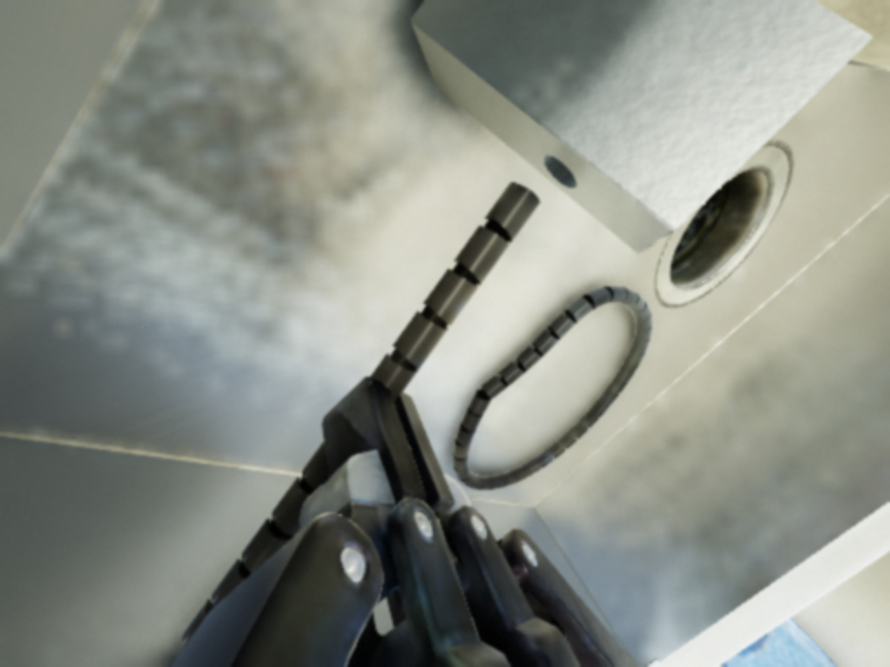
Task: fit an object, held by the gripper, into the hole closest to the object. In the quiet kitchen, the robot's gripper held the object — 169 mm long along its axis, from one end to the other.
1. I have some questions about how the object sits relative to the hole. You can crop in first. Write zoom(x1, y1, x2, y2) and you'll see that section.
zoom(390, 120, 610, 340)
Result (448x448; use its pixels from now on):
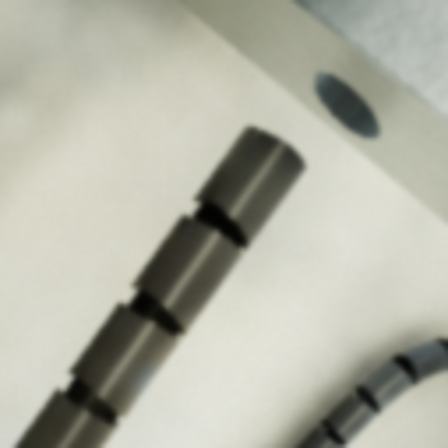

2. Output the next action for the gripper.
Swing the object's tail end 6° left and 9° away from the camera, pivoting on its leading end. Move the object 3 mm right and 7 mm towards the camera. Then slide it straight in.

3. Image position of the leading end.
(278, 143)

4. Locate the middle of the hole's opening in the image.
(345, 106)

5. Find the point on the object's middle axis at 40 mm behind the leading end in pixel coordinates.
(115, 367)

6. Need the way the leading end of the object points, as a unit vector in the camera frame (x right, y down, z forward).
[0.59, -0.81, -0.03]

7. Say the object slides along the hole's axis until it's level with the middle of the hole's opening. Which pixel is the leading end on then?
(315, 103)

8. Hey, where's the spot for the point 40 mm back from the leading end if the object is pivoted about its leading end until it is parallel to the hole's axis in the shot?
(94, 348)
